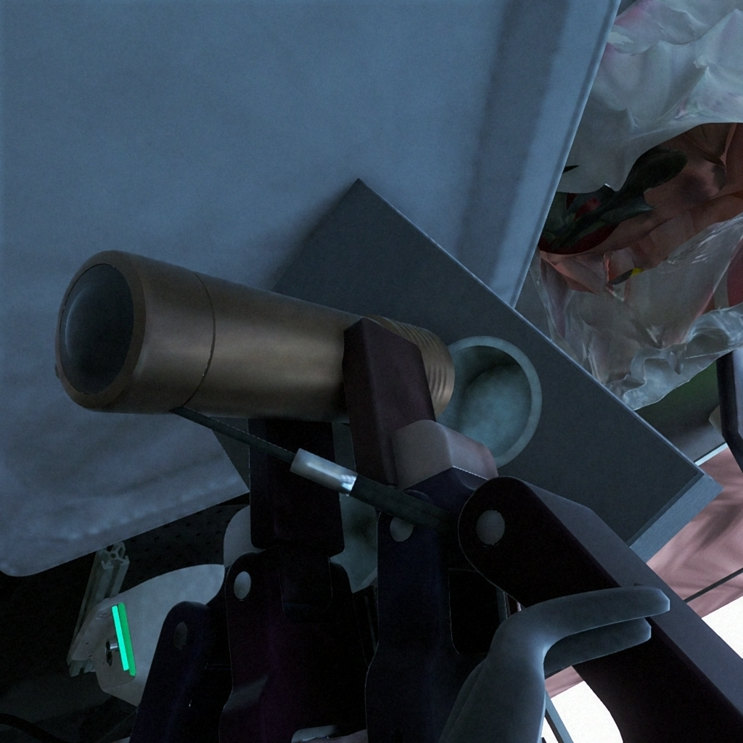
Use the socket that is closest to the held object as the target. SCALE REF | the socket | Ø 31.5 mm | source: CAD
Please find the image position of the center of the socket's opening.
(473, 403)
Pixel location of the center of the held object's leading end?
(410, 378)
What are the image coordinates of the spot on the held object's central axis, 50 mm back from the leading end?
(279, 358)
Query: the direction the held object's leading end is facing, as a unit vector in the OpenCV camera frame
[0.58, 0.09, 0.81]
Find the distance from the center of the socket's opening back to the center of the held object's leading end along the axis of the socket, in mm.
8.8 mm
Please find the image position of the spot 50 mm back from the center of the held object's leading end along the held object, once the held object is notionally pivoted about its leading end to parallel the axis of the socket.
(289, 326)
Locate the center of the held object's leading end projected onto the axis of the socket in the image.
(459, 396)
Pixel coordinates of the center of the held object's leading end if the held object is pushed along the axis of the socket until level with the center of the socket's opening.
(426, 385)
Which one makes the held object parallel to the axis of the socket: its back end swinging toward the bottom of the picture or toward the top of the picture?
up
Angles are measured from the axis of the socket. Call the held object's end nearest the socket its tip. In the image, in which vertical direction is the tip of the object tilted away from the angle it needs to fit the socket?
Up
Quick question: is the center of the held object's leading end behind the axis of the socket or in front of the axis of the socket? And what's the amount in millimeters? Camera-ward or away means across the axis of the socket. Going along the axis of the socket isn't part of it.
behind, 15.6 mm
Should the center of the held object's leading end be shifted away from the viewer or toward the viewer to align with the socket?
toward
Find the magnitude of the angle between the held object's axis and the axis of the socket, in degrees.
8 deg
